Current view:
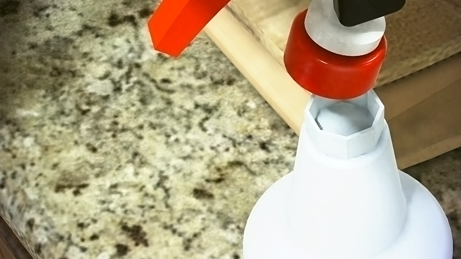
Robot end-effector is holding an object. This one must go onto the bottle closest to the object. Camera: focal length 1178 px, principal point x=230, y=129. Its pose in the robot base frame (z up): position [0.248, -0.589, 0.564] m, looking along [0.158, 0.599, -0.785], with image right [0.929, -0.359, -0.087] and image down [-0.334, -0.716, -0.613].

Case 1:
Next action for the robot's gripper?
Tilt the object's top 14.3° left and 4.3° toward the camera, pivoting on its bottom. Shift the object 4.3 mm right and 9.0 mm toward the camera. Then slide it straight on.
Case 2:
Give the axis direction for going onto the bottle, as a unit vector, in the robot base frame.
[0.00, 0.00, -1.00]
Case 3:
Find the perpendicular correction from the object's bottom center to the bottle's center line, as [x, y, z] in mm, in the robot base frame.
[0.4, -10.0, 0.0]
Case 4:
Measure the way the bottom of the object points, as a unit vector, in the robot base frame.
[-0.26, 0.03, -0.97]
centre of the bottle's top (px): x=344, y=108
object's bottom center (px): x=330, y=64
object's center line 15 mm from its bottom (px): x=340, y=32
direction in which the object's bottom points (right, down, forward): [-0.17, 0.66, 0.74]
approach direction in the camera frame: [0.09, 0.61, 0.79]
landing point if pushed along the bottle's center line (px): x=331, y=88
